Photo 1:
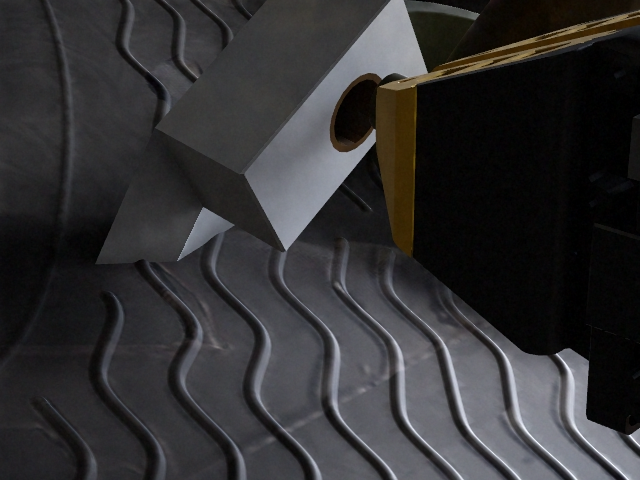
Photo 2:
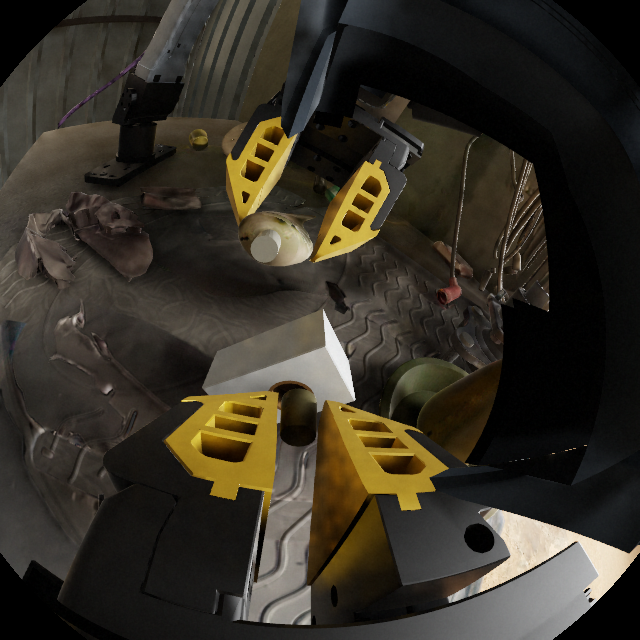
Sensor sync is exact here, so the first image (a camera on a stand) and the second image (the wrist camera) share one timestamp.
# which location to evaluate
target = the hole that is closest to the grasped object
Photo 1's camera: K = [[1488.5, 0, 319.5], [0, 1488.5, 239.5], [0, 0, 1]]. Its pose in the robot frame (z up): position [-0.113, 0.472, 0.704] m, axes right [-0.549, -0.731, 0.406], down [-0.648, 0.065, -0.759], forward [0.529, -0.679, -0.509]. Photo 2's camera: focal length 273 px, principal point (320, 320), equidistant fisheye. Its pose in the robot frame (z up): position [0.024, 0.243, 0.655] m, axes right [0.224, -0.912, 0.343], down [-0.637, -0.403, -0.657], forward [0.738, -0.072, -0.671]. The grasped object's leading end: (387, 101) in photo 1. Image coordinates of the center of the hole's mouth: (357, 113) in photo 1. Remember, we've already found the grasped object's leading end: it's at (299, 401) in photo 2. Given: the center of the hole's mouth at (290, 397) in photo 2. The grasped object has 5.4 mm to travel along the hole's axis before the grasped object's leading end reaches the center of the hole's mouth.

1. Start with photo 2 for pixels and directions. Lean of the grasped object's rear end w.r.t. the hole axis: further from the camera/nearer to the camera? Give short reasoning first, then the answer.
Leading end at (299, 401)
10 mm back along its center line: (298, 419)
If it were straight, that would be at (298, 421)
The difference has a component of 1.6 px nearer to the camera
At about 1.65 px/mm, that's 1.6 / 1.65 = 1.0 mm
Its rear end leans asin(1.0 / 10) = 6° that way, so its leading end points further from the camera
=> nearer

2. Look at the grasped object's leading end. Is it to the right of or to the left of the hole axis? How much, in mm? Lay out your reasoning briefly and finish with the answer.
Leading end at (299, 401), hole at (290, 397)
Gap along the axis ≈ 5.4 mm
Pushed straight in, it lands at (299, 391)
Its miss has a component of 8.4 px to the right
Scale that way ≈ 2.45 px/mm
Offset = 8.4 / 2.45 = 3.4 mm
=> 3.4 mm right

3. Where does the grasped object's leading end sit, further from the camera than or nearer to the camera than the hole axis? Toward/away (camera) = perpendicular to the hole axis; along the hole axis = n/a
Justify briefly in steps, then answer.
Photo 2: leading end at (299, 401), hole at (290, 397)
Photo 1: leading end at (387, 101), hole at (357, 113)
Let g be the gap along the axis, d the offset away from photo 2's camera, and s the offset to the right in photo 2
s ≈ 3.4 mm
In photo 2 it looks 1.3 mm out along the axis: 0.74 g + 0.67 d - 0.01 s = 1.3
In photo 1 it looks -5.2 mm across the axis (down is positive): 0.8 d - 0.59 s = -5.2
Solving: g = 5.4 mm, d = -4.0 mm
=> nearer
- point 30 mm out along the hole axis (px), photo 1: (462, 164)
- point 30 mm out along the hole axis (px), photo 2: (287, 460)
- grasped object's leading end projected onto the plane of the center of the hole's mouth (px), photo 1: (368, 93)

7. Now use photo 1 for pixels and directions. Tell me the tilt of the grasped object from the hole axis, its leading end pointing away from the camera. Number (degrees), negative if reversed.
3

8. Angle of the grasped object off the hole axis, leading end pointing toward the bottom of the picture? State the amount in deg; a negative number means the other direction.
4
